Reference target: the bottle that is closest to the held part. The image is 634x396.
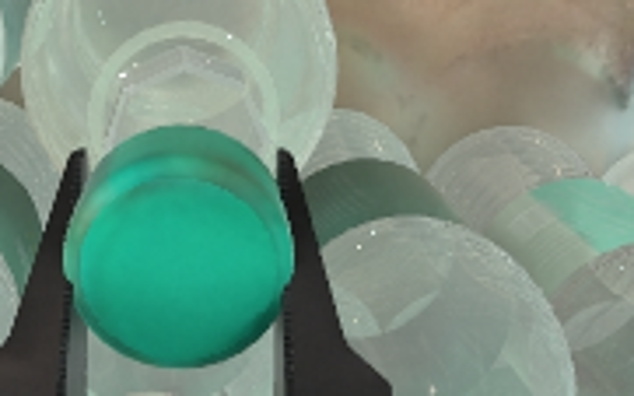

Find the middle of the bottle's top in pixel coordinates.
(187, 146)

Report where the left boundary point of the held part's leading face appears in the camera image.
(78, 234)

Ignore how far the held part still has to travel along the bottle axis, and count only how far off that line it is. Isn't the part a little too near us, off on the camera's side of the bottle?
No

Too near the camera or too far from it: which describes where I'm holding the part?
Too far from it.

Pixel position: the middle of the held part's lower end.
(181, 226)

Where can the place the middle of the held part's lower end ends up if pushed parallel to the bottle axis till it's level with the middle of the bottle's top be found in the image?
(180, 210)

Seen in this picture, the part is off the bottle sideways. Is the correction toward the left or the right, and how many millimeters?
Toward the right, 2.0 mm

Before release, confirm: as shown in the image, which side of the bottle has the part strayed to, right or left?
Left

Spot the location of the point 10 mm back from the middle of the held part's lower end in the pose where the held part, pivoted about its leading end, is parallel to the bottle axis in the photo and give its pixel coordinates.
(183, 251)

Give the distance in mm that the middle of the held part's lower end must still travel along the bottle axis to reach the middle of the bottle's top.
7.0 mm

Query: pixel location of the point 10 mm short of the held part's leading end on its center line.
(179, 251)

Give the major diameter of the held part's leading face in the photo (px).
209

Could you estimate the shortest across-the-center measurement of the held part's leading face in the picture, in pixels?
195

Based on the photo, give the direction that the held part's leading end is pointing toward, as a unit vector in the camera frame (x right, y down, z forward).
[0.04, -0.39, 0.92]
